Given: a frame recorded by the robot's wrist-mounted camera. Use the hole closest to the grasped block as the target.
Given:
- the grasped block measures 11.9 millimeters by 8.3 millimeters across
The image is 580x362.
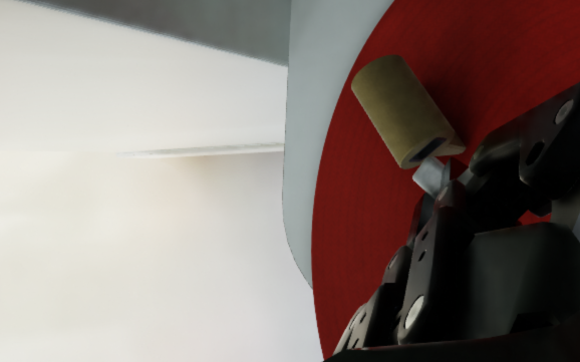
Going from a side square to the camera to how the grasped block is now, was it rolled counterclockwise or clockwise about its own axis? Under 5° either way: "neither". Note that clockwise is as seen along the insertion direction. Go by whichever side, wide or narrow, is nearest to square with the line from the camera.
Counterclockwise
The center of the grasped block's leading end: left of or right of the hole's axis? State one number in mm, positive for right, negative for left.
-6
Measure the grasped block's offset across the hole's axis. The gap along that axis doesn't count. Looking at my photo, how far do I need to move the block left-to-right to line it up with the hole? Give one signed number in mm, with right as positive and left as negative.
+6 mm
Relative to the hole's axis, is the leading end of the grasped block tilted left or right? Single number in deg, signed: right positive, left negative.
-14
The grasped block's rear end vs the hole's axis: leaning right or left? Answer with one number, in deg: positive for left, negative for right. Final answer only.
-14
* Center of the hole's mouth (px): (428, 149)
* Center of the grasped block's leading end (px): (422, 166)
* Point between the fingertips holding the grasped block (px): (455, 195)
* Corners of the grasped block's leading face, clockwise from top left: (426, 155), (434, 155), (418, 176), (409, 178)
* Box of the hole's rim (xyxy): [411, 139, 444, 159]
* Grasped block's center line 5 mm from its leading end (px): (430, 174)
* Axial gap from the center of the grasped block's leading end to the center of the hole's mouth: 5 mm
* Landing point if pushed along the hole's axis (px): (416, 157)
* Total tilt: 15°
